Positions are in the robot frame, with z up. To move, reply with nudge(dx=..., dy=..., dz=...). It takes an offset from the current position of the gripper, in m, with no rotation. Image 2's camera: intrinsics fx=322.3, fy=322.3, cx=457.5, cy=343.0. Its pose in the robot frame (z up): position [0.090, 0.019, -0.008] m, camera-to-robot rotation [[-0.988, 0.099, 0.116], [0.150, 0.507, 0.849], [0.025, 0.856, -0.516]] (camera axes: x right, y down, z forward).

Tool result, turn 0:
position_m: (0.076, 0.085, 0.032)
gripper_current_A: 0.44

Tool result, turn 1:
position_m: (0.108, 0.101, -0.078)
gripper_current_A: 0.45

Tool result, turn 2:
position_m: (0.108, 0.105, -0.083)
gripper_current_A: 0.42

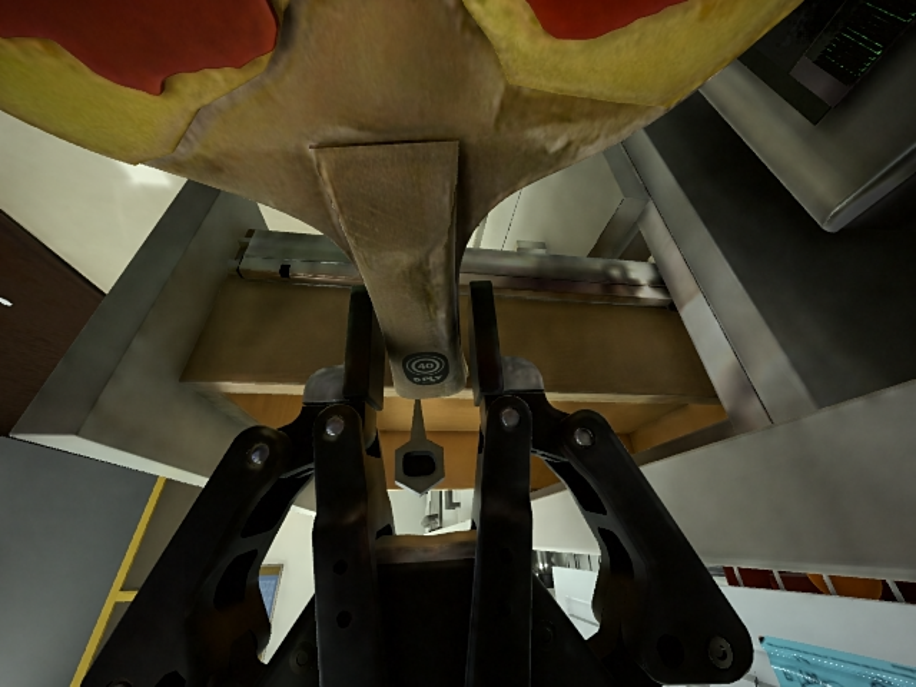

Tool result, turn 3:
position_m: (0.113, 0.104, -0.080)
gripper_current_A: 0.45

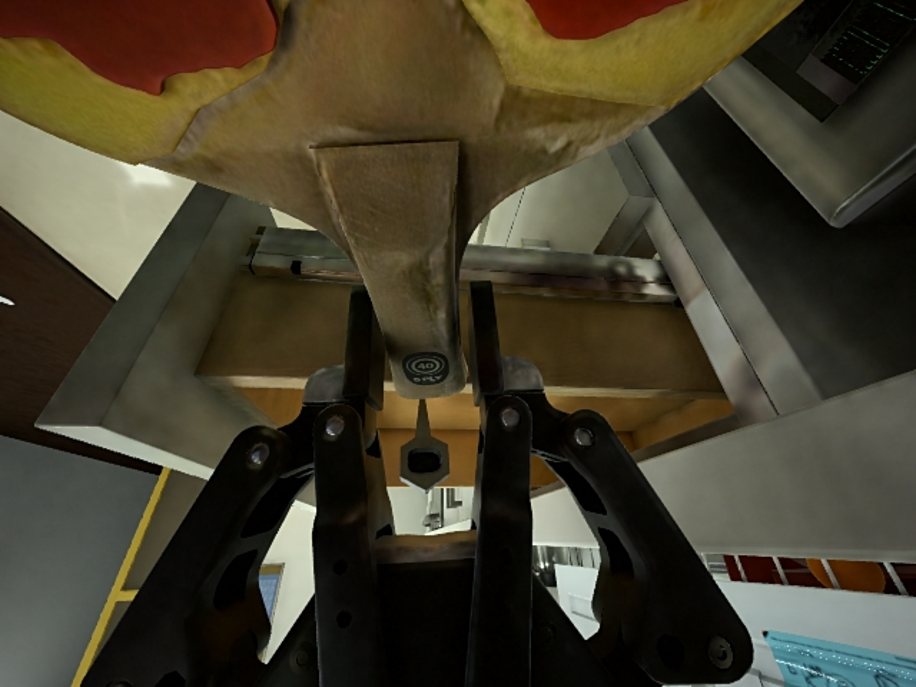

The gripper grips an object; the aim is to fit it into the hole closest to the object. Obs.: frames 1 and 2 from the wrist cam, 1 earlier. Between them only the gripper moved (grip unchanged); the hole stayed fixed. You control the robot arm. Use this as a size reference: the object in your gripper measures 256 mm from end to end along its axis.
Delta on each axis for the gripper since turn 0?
(0.037, 0.019, -0.112)
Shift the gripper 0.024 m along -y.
nudge(dx=0.000, dy=-0.024, dz=0.000)
